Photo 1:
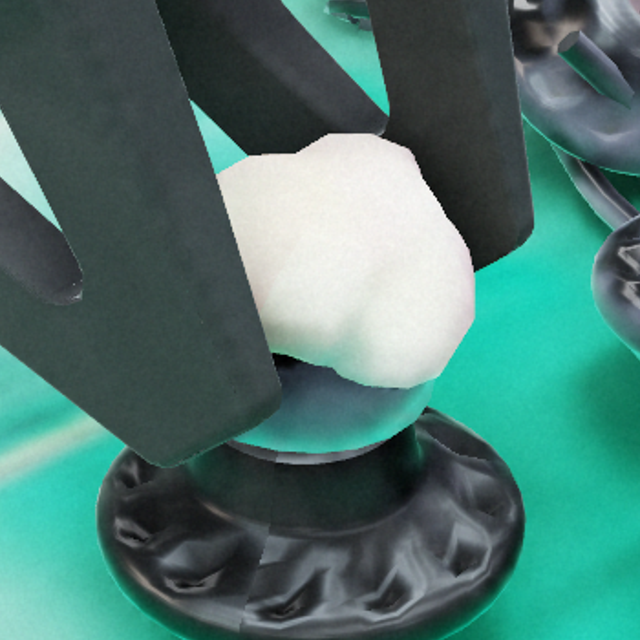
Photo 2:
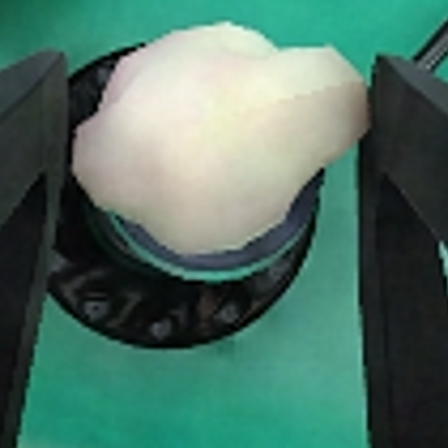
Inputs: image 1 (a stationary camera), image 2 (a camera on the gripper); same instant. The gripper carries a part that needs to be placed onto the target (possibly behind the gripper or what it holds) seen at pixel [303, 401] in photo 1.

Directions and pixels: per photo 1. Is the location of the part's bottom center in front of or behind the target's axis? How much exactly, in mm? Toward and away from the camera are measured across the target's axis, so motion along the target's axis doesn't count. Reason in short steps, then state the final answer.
Bottom at (286,356), target at (303,401)
Gap along the axis ≈ 8.2 mm
Pushed straight on, it lands at (287,433)
Its miss has a component of 31.9 px toward the viewer
Scale that way ≈ 6.15 px/mm
Offset = 31.9 / 6.15 = 5.2 mm
=> In front, 5.2 mm

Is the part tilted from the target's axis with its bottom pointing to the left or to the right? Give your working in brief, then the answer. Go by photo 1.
Bottom at (286,356)
10 mm back along its center line: (305,260)
If it were straight, that would be at (286,253)
The difference has a component of 19.1 px to the right
At about 12.48 px/mm, that's 19.1 / 12.48 = 1.5 mm
Its top leans asin(1.5 / 10) = 9° that way, so its bottom points to the left
=> Left

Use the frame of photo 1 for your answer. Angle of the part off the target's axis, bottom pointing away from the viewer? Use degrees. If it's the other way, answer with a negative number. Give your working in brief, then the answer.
Bottom at (286,356)
10 mm back along its center line: (305,260)
If it were straight, that would be at (286,253)
The difference has a component of 5.7 px toward the viewer
At about 5.72 px/mm, that's 5.7 / 5.72 = 1.0 mm
Its top leans asin(1.0 / 10) = 6° that way, so its bottom points away from the viewer
=> 6

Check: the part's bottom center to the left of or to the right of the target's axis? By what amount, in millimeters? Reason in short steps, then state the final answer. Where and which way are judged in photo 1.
Bottom at (286,356), target at (303,401)
Gap along the axis ≈ 8.2 mm
Pushed straight on, it lands at (287,433)
Its miss has a component of 16.6 px to the left
Scale that way ≈ 11.21 px/mm
Offset = 16.6 / 11.21 = 1.5 mm
=> Left, 1.5 mm
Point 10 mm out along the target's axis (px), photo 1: (304,307)
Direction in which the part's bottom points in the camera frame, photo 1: [-0.01, 0.74, 0.68]
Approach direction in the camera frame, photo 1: [0.13, 0.81, 0.57]
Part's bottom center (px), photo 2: (210,171)
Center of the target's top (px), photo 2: (165,190)
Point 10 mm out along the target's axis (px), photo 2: (165,185)
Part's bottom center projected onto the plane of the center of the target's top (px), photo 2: (208,176)
